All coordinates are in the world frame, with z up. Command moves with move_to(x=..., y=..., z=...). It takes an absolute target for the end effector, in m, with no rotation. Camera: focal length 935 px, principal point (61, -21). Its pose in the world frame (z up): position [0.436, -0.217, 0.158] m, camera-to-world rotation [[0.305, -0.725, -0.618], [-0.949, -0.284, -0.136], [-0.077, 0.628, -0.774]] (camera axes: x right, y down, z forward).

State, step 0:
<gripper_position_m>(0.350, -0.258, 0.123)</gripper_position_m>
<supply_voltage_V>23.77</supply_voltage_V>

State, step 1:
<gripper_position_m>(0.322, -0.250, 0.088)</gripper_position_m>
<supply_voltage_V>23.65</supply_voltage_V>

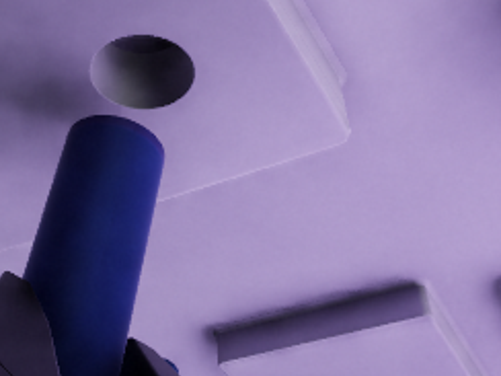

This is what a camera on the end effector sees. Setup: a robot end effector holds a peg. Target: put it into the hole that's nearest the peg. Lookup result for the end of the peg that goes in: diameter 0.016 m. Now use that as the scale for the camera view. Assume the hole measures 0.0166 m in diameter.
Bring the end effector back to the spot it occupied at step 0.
move_to(x=0.350, y=-0.258, z=0.123)

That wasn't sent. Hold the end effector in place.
move_to(x=0.322, y=-0.250, z=0.088)
